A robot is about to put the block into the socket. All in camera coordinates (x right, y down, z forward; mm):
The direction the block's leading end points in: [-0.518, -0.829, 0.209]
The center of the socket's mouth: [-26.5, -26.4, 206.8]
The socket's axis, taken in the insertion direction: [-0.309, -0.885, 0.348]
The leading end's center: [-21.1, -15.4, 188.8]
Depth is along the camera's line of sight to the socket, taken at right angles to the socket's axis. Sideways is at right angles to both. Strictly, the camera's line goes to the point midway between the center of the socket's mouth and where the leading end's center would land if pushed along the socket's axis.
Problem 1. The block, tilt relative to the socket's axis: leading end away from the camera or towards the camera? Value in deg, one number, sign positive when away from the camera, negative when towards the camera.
-7
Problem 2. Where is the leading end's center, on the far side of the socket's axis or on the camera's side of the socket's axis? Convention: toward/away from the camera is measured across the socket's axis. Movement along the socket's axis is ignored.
Camera's side
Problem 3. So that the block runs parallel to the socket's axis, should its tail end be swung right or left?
Left
